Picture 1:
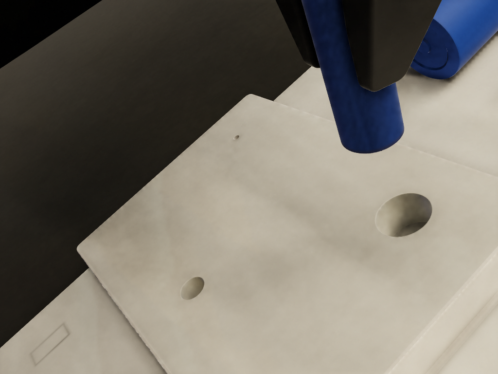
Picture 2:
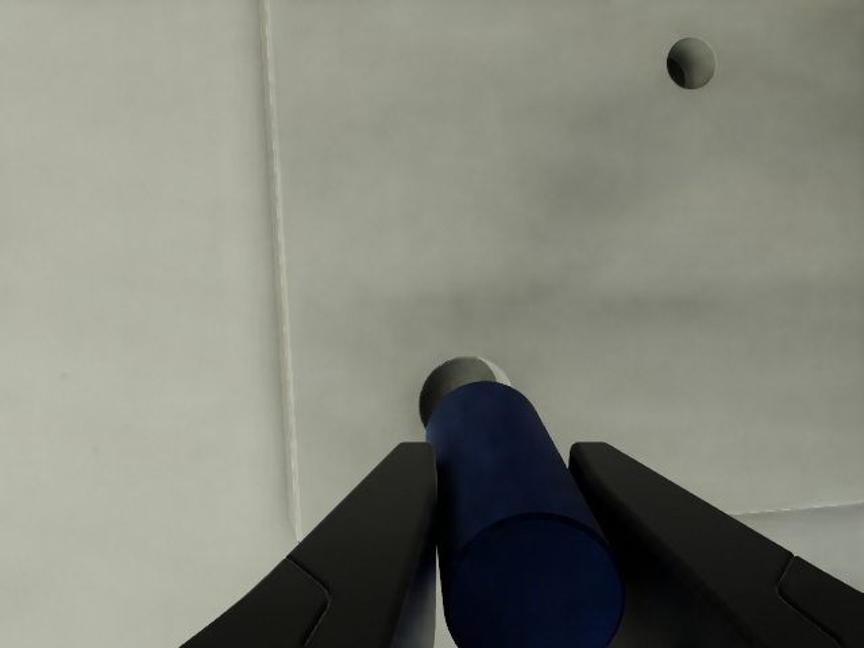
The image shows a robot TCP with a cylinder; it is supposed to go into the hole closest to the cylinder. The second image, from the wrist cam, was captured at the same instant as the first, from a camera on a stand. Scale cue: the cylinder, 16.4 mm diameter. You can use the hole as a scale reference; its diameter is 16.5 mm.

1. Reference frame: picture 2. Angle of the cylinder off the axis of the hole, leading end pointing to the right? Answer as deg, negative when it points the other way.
5
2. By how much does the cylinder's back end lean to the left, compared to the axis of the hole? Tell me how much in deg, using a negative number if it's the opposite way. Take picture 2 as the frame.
5
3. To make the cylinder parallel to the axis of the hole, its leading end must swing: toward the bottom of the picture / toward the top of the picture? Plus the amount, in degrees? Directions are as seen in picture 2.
Down, 8°
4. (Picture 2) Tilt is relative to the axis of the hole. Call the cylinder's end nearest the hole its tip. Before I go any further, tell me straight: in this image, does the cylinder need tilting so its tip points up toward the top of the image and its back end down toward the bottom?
No
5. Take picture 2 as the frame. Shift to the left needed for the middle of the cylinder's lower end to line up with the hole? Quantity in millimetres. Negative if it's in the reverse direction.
-3
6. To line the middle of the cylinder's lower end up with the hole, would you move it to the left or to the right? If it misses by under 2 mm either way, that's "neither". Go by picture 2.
Right
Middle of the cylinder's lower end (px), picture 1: [372, 134]
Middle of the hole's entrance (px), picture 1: [402, 214]
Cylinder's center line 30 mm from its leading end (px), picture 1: [347, 31]
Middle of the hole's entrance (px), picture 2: [467, 404]
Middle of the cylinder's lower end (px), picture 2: [483, 436]
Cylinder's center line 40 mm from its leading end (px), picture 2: [521, 558]
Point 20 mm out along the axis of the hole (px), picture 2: [488, 420]
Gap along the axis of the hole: 33 mm
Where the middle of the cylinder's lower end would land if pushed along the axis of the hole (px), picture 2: [449, 406]
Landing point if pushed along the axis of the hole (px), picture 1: [411, 217]
